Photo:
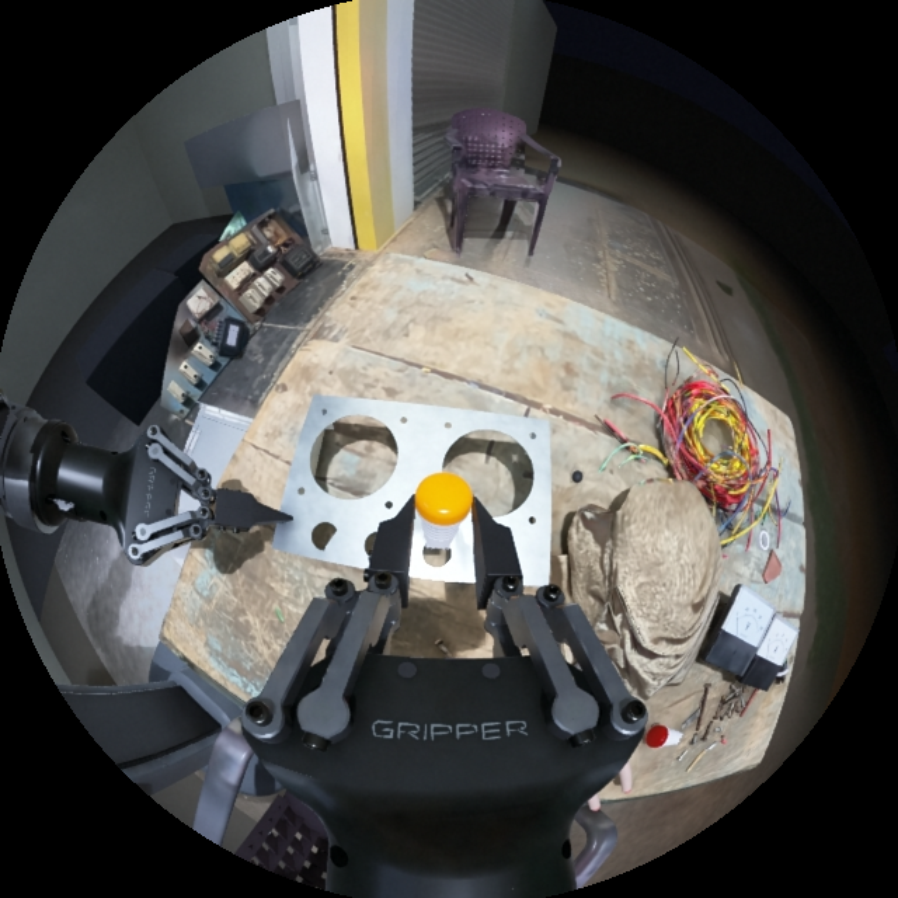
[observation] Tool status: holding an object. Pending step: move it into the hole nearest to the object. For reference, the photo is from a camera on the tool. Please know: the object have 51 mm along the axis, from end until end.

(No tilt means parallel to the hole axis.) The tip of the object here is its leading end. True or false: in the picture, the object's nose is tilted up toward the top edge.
False

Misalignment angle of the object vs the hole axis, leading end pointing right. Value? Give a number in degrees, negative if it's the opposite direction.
-2

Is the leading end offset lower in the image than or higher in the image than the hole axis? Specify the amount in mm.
4.0 mm higher

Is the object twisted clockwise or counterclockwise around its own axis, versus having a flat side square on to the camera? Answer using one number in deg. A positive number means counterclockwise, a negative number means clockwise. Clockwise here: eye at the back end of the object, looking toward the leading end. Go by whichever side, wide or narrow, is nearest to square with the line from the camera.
5
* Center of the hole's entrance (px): (436, 553)
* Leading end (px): (438, 541)
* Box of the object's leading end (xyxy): [426, 532, 450, 550]
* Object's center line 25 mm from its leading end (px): (441, 519)
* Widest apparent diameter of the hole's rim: 31 px
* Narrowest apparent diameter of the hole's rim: 30 px
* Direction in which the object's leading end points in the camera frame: [-0.09, 0.71, 0.70]

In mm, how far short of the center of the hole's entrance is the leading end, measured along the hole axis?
Can't tell exactly from nearly end-on: probably 30 to 53 mm. A look from the side would help.
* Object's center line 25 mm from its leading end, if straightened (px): (439, 535)
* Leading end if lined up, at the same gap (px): (437, 548)
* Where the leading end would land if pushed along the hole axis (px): (437, 547)
